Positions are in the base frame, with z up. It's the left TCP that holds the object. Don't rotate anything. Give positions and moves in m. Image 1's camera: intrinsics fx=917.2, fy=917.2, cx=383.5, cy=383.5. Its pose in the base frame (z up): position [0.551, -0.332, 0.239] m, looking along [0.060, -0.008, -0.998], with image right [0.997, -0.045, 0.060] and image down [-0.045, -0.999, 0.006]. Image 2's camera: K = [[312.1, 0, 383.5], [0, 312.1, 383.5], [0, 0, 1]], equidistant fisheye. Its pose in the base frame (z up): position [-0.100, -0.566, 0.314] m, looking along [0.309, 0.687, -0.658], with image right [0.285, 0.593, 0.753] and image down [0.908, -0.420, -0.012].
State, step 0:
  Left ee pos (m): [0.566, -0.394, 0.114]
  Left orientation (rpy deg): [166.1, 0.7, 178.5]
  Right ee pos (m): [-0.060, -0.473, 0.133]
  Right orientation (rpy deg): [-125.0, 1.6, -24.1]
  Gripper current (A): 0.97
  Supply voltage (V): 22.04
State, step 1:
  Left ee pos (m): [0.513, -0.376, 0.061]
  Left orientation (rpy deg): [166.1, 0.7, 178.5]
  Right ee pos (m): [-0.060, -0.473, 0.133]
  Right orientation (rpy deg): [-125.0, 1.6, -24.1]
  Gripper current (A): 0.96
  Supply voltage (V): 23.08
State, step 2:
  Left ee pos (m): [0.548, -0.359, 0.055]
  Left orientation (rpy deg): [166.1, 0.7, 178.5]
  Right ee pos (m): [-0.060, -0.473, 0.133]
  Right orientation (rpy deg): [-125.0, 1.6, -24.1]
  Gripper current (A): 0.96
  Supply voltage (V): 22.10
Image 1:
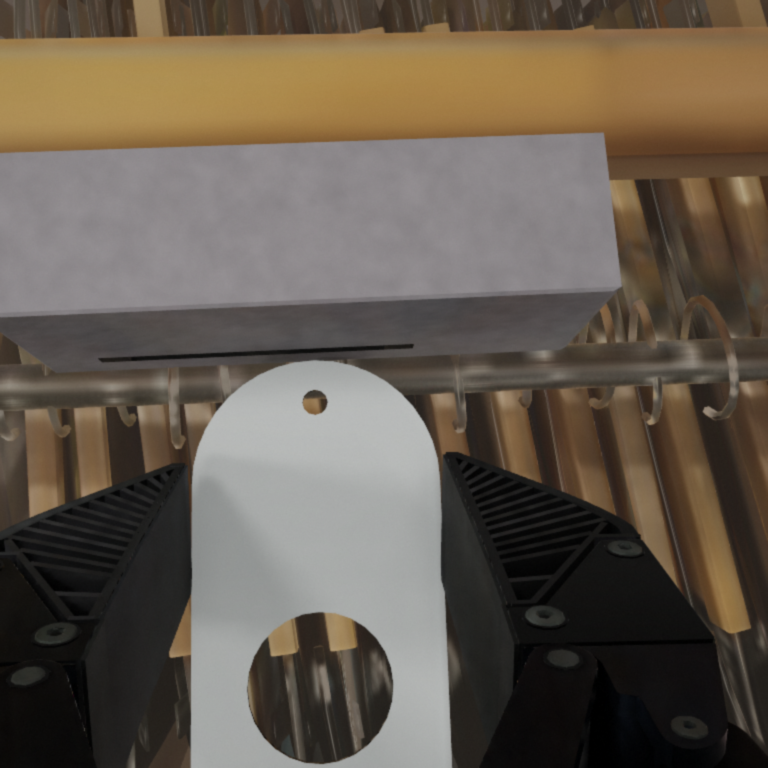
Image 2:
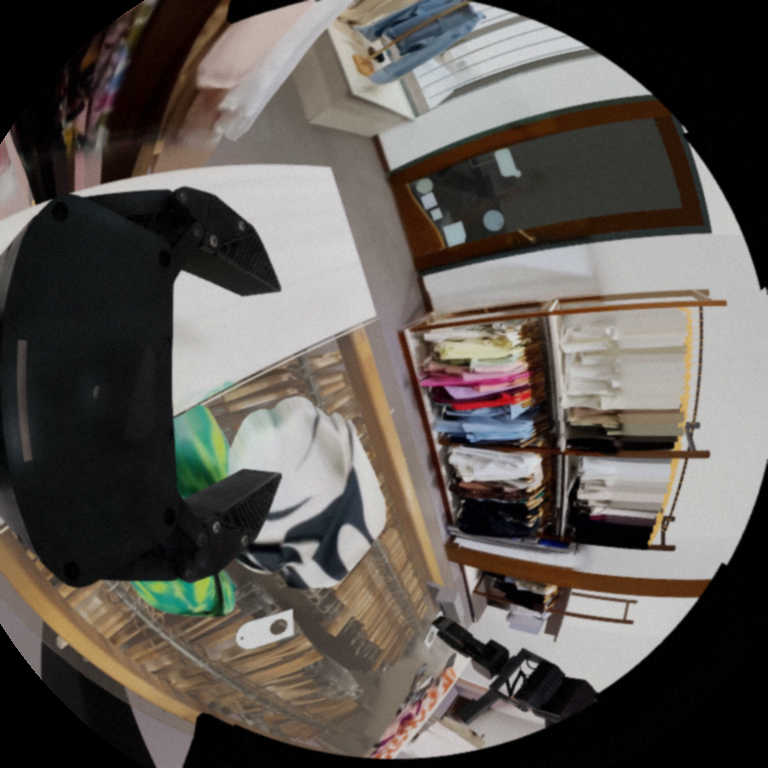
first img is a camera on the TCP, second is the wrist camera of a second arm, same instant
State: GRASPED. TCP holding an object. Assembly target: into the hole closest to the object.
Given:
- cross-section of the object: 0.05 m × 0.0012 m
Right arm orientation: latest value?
[-125.0, 1.6, -24.1]
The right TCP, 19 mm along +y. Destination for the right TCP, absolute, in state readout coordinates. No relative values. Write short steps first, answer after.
Now at [-0.060, -0.473, 0.133]
Move by [0.000, 0.019, 0.000]
x: -0.060 + 0.000 = -0.060
y: -0.473 + 0.019 = -0.454
z: 0.133 + 0.000 = 0.133
=> [-0.060, -0.454, 0.133]
